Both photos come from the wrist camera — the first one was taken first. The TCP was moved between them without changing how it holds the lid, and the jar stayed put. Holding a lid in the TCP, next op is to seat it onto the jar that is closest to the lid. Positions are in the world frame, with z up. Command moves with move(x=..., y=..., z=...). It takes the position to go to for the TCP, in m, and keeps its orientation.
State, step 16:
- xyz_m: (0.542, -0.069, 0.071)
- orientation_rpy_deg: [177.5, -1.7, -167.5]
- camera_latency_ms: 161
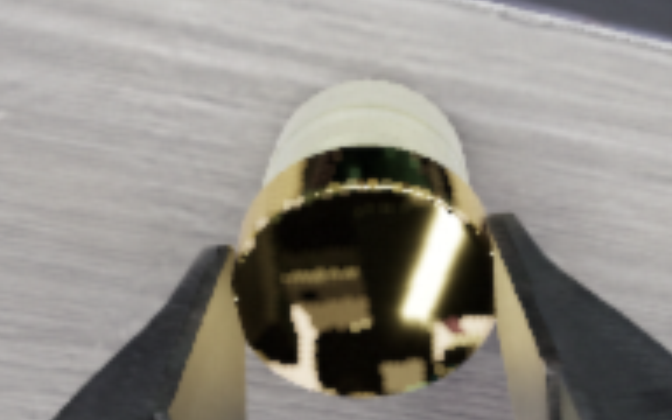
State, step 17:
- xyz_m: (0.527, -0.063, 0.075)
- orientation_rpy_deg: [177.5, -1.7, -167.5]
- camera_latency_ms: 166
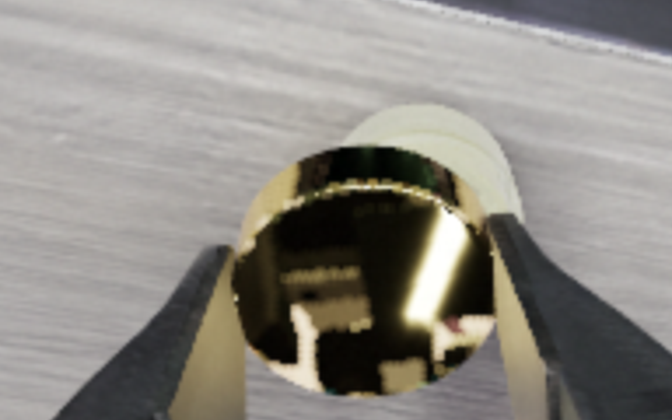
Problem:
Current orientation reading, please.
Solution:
[177.5, -1.7, -167.5]
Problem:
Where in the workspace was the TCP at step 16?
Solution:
(0.542, -0.069, 0.071)
